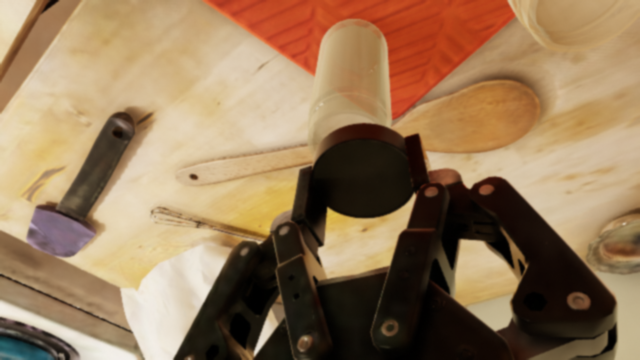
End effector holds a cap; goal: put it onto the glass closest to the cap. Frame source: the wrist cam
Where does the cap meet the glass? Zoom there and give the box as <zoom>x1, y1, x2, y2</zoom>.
<zoom>280, 20, 490, 230</zoom>
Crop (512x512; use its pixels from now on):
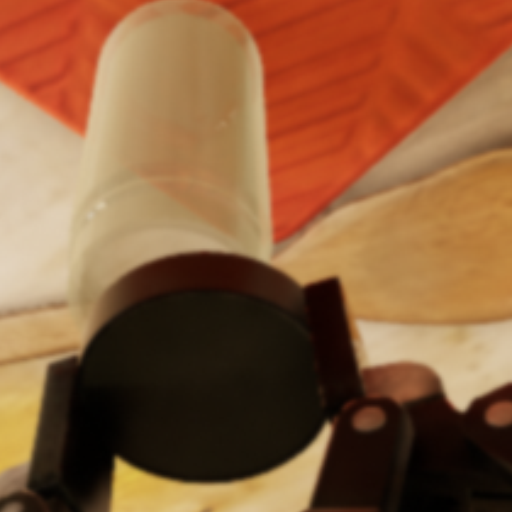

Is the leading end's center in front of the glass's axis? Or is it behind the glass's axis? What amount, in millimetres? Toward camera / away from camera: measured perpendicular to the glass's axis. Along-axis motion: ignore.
In front, 4.0 mm

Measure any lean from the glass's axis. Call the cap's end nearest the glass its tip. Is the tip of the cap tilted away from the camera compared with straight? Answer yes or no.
yes

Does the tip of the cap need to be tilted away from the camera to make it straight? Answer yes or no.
no

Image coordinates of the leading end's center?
(204,355)

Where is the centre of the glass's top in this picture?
(166,300)

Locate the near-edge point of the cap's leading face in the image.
(210,250)

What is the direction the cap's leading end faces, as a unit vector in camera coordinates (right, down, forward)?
[0.09, -0.66, 0.75]

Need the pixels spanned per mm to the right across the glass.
4.5

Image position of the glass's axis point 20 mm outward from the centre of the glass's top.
(162,363)

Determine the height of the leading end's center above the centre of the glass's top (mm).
21.4 mm

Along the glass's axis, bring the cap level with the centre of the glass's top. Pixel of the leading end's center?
(205,288)

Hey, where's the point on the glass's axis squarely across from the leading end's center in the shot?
(162,368)
